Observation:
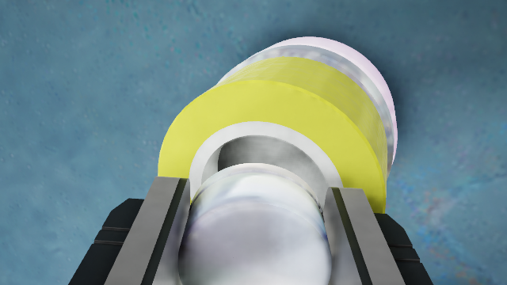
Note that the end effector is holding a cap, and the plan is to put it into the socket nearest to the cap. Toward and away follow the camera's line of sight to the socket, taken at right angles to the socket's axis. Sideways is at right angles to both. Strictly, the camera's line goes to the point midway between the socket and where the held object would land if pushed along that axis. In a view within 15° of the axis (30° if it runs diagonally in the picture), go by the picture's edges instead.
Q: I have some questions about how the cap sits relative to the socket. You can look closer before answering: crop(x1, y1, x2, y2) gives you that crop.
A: crop(190, 65, 410, 285)
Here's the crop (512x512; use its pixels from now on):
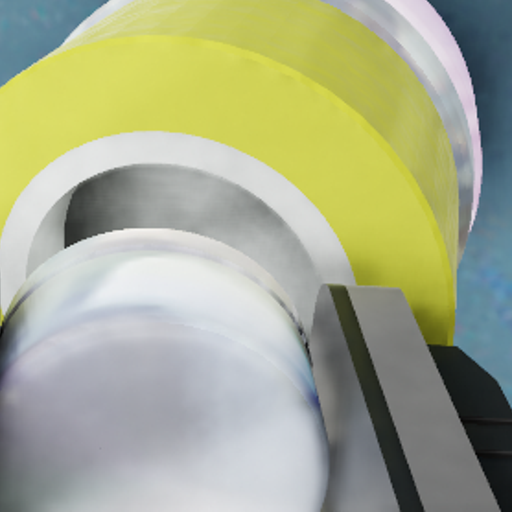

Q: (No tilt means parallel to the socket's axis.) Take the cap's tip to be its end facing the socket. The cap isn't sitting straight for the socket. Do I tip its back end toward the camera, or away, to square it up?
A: Away

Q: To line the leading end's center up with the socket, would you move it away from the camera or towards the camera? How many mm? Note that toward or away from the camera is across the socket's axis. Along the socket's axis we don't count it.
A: Towards, 2.8 mm
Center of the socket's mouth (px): (170, 305)
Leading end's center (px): (152, 358)
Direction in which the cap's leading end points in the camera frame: [0.02, -0.36, 0.93]
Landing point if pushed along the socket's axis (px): (167, 330)
